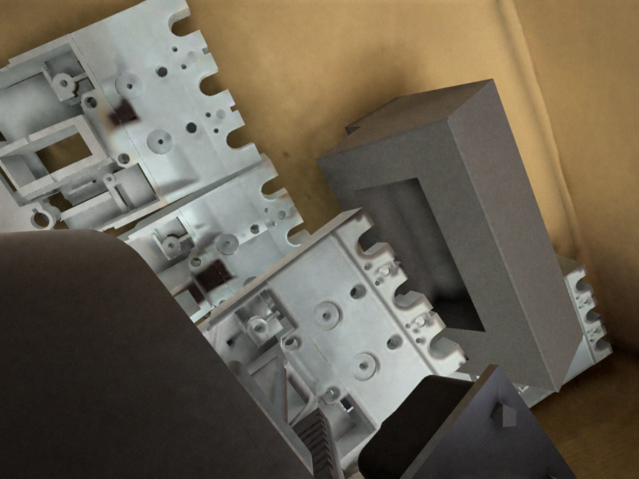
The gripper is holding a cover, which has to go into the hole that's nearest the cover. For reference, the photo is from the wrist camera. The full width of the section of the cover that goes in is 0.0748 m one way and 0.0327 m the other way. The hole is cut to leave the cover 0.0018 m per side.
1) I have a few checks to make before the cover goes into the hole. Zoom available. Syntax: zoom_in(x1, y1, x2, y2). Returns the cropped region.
zoom_in(230, 120, 570, 460)
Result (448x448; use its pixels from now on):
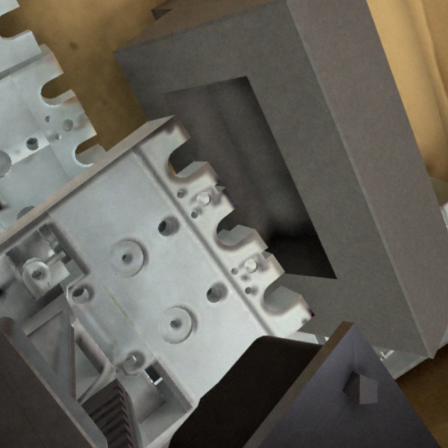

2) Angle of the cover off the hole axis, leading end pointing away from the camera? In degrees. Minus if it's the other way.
-23

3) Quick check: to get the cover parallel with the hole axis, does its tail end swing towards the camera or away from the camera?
towards

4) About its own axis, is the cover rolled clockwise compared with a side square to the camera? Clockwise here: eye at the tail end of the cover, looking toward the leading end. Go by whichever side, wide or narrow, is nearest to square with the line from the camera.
yes

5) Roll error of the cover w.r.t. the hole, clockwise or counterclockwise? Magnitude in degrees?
14 degrees counterclockwise

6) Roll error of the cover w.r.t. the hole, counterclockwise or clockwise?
counterclockwise

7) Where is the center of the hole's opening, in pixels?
(248, 185)

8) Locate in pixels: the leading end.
(226, 212)

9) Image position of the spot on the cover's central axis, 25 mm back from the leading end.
(165, 259)

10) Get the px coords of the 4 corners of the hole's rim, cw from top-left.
(161, 93), (246, 75), (337, 279), (250, 269)

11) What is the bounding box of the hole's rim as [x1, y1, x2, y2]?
[161, 75, 337, 279]

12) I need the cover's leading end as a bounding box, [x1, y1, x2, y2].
[147, 114, 315, 315]

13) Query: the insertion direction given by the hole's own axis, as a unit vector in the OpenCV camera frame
[0.63, -0.55, 0.55]

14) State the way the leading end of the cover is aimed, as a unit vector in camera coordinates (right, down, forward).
[0.79, -0.59, 0.16]

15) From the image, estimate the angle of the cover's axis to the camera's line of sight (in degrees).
76

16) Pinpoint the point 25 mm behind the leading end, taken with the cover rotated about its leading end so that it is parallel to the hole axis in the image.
(182, 262)

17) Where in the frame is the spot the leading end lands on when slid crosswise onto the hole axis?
(225, 212)

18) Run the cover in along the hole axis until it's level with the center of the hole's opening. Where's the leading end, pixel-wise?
(249, 185)
